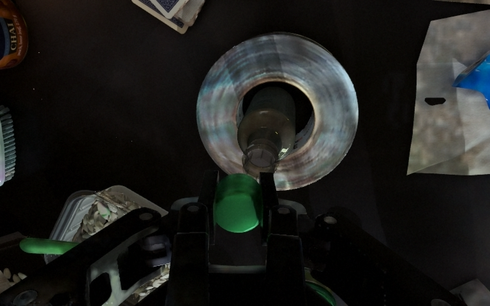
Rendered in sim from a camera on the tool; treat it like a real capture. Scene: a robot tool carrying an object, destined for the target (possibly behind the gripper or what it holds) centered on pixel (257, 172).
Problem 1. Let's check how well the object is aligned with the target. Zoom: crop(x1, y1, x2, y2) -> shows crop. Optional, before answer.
crop(210, 130, 310, 230)
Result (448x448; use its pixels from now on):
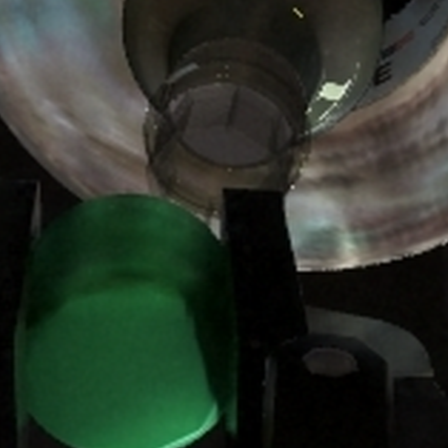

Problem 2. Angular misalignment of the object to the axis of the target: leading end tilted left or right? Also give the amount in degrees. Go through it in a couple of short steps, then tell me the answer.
Leading end at (128, 283)
10 mm back along its center line: (127, 329)
If it were straight, that would be at (114, 326)
The difference has a component of 13.1 px right
At about 8.67 px/mm, that's 13.1 / 8.67 = 1.5 mm
Its rear end leans asin(1.5 / 10) = 9° that way, so its leading end points left
=> 9° left

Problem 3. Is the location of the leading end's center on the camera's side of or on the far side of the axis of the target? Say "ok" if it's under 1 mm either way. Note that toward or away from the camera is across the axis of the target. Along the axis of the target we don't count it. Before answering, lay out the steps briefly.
Leading end at (128, 283), target at (215, 188)
Gap along the axis ≈ 34.0 mm
Pushed straight on, it lands at (164, 165)
Its miss has a component of 9.4 px towards the camera
Scale that way ≈ 6.28 px/mm
Offset = 9.4 / 6.28 = 1.5 mm
=> camera's side

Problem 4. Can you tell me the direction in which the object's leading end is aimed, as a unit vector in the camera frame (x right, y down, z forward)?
[-0.01, -0.42, 0.91]

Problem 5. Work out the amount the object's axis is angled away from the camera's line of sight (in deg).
32

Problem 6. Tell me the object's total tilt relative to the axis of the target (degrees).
9
